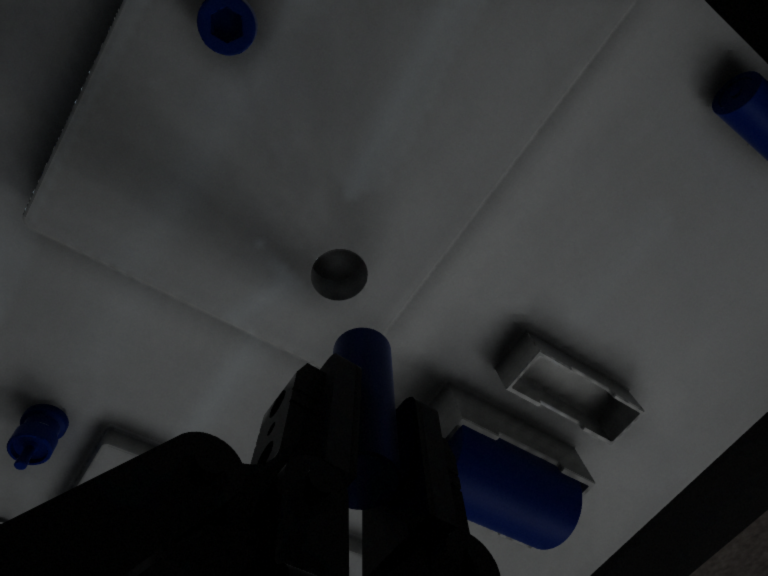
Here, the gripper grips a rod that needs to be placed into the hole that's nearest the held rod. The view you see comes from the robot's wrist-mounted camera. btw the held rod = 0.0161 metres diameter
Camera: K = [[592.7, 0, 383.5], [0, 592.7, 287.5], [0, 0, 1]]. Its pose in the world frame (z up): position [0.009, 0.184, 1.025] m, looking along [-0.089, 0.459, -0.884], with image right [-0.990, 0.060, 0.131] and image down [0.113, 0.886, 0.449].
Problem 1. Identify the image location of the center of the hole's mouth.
(339, 275)

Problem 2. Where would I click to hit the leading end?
(362, 351)

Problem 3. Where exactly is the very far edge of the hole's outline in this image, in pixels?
(343, 299)

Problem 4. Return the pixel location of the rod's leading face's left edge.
(333, 354)

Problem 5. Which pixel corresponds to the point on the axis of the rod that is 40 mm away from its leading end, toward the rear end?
(361, 451)

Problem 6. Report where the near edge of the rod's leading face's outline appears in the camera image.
(358, 326)

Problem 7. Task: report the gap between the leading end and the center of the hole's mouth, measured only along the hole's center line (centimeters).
2.13 cm

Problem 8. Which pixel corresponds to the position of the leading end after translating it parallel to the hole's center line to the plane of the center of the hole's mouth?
(355, 314)

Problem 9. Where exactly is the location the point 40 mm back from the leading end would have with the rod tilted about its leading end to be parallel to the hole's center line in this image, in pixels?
(380, 451)

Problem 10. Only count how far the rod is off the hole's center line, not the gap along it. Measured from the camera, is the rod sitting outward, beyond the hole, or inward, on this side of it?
Outward

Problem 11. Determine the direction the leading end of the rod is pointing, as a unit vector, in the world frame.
[-0.10, 0.01, -0.99]

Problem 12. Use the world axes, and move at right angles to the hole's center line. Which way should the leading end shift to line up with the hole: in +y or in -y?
-y

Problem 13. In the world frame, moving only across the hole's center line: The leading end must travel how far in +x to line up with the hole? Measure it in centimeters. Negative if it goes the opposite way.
0.37

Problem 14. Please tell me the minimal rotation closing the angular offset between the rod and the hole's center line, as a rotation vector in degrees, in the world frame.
[-1, -6, 0]

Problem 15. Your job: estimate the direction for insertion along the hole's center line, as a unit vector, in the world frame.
[0.00, 0.00, -1.00]

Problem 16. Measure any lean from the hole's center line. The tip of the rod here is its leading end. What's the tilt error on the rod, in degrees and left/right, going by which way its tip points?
6° right

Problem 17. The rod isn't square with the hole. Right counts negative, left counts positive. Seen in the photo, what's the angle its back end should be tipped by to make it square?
-6°
